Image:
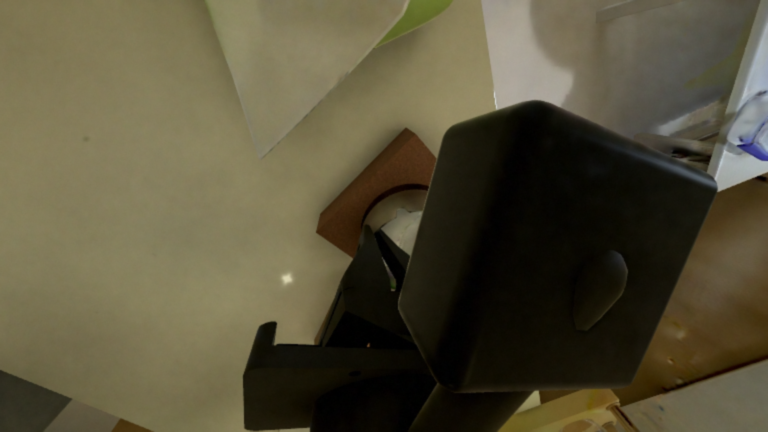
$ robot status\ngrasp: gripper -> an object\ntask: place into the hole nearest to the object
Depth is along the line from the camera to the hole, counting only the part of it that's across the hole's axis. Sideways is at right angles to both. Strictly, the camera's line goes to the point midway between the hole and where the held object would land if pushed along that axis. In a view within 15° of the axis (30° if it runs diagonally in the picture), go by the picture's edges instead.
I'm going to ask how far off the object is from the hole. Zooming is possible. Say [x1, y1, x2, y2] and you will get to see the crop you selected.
[340, 130, 490, 280]
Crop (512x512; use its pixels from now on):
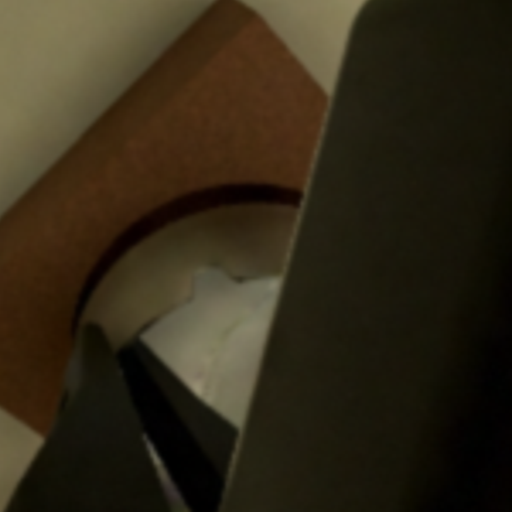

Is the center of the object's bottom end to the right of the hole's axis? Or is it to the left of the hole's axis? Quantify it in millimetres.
left, 0.5 mm

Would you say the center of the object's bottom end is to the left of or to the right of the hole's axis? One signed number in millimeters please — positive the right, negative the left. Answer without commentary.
-0.5

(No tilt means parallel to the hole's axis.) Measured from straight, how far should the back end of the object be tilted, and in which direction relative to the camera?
5°, toward the camera

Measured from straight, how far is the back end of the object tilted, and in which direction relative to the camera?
5°, away from the camera
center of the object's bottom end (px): (234, 344)
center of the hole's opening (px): (232, 334)
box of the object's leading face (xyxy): [73, 200, 389, 460]
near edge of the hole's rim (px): (175, 198)
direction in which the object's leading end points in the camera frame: [-0.14, -0.55, 0.83]
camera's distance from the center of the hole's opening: 20.8 cm
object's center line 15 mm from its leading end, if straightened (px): (248, 378)
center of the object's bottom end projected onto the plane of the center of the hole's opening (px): (229, 334)
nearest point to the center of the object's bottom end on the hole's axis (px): (236, 345)
